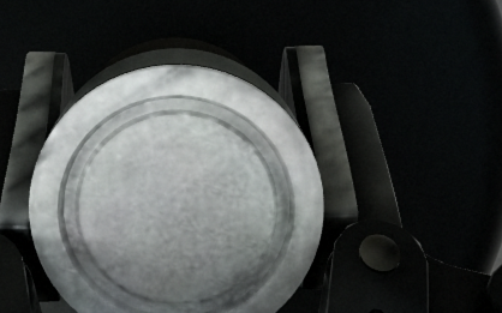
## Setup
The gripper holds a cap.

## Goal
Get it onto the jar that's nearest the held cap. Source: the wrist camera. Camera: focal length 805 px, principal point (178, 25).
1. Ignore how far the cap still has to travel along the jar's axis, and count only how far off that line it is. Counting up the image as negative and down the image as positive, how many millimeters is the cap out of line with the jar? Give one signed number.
+2.5 mm
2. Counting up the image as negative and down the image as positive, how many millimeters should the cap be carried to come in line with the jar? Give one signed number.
-2.5 mm
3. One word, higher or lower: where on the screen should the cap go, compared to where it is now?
higher
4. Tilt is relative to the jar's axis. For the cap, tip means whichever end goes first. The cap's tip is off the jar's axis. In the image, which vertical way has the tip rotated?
Up
